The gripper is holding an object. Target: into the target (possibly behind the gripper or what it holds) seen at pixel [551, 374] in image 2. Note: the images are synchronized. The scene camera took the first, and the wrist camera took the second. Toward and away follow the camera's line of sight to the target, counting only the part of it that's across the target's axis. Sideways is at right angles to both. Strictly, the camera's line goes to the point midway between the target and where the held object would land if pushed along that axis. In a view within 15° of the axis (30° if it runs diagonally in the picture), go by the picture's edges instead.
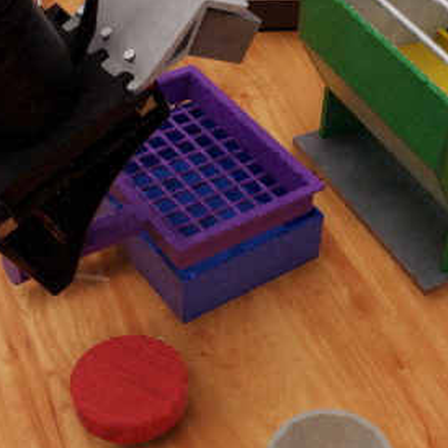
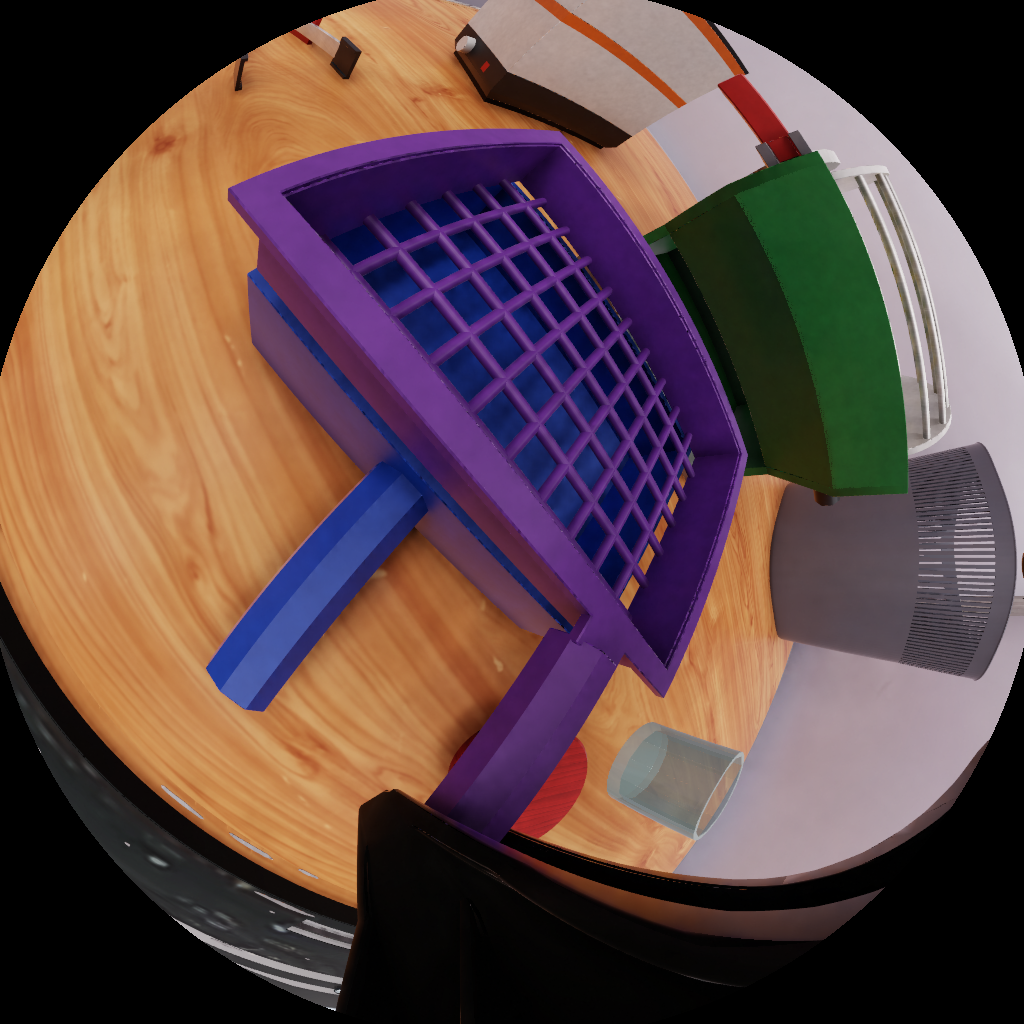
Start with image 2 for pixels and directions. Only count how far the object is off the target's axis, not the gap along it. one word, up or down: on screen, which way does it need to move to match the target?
up
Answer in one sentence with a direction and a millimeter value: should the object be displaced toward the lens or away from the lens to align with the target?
It should be displaced 4.9 mm away from the lens.
